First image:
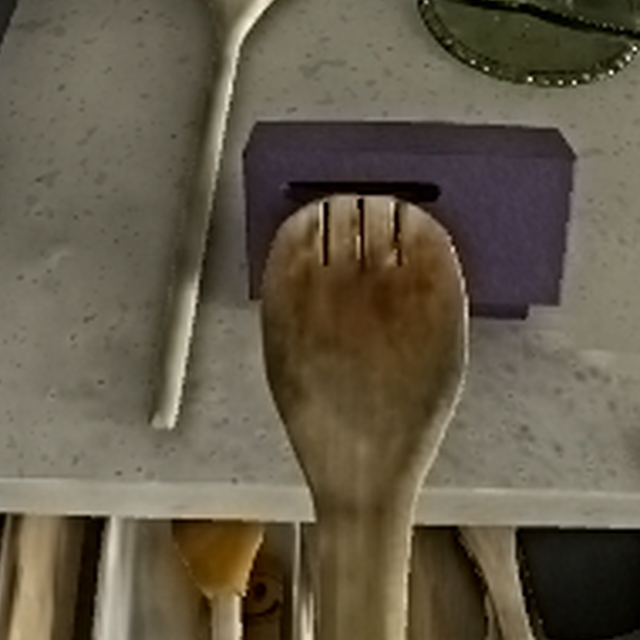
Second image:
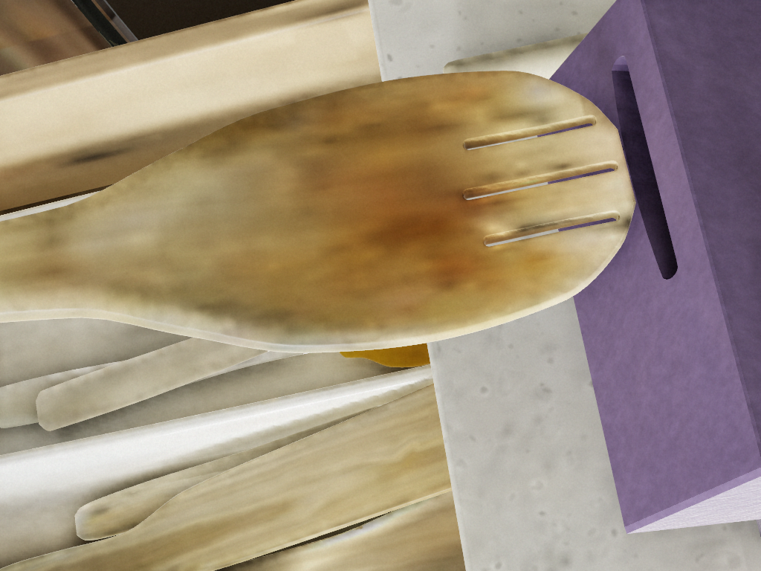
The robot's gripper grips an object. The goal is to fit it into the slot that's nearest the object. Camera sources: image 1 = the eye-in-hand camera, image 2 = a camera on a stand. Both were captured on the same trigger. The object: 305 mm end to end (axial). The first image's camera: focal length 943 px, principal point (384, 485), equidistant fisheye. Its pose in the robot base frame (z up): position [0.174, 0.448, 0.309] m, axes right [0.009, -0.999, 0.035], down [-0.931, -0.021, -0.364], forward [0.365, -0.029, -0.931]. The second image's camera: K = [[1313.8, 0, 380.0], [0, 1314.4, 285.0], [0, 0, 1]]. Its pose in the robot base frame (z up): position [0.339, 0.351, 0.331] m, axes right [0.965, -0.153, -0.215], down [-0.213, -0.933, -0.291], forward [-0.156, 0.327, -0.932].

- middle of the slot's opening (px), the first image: (361, 194)
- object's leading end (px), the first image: (360, 197)
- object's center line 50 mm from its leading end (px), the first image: (359, 323)
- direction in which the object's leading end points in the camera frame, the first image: [-0.01, -0.85, 0.52]
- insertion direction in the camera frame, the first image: [-0.01, -0.60, 0.80]
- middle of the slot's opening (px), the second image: (640, 167)
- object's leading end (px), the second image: (626, 166)
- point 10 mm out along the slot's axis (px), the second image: (595, 167)
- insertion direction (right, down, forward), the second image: [0.93, -0.03, 0.36]
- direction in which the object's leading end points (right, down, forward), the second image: [0.99, -0.17, 0.01]
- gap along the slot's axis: 0.32 cm
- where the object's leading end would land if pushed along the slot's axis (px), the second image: (641, 167)
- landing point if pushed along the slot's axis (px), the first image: (361, 193)

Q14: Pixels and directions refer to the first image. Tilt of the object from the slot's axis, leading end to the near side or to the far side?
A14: near side

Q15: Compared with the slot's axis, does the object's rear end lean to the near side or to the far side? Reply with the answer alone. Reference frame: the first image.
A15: far side

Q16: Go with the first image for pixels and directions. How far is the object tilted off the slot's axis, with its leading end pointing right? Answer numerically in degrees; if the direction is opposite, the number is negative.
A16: -1

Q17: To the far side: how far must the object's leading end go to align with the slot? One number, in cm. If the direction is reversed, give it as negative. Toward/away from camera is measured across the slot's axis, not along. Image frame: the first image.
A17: 0.02

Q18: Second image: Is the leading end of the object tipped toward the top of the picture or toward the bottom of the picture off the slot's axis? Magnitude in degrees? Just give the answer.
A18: up, 10°

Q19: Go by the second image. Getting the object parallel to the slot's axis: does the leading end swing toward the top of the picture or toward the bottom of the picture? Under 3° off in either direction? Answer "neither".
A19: down
